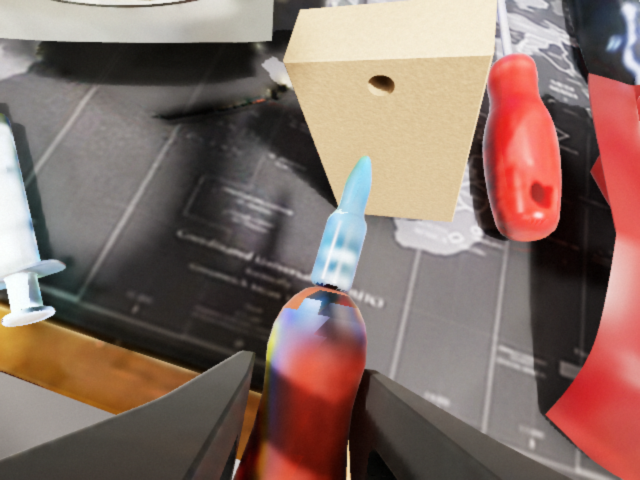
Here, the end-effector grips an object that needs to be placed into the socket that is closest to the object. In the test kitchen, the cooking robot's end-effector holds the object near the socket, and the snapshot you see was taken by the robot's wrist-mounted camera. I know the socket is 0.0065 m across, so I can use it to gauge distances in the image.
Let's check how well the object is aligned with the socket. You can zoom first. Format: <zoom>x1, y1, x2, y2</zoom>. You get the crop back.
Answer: <zoom>240, 30, 520, 310</zoom>
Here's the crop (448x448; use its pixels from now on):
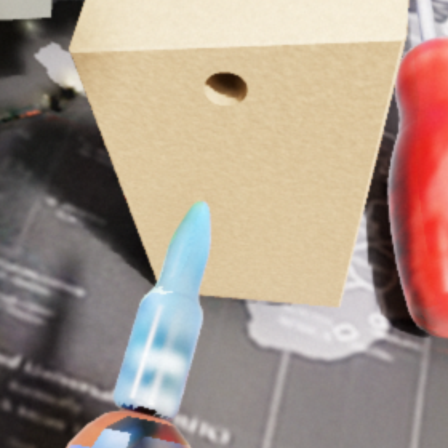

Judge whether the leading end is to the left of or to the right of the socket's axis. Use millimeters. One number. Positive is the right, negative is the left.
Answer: -0.2

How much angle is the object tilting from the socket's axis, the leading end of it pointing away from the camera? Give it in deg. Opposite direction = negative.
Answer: -9

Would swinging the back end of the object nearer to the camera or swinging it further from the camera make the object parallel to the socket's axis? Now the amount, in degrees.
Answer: Nearer, 9°

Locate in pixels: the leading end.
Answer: [201, 202]

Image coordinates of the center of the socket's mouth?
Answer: [225, 89]

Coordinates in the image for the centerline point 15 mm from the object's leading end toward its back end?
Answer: [177, 308]

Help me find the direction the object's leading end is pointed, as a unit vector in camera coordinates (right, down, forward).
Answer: [0.23, -0.96, 0.19]

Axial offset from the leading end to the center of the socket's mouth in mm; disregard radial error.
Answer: 20.3 mm

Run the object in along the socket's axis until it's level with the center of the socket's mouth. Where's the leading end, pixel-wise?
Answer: [224, 87]

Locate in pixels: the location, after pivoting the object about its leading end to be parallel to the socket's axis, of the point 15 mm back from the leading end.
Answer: [181, 302]

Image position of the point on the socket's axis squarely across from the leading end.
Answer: [202, 204]
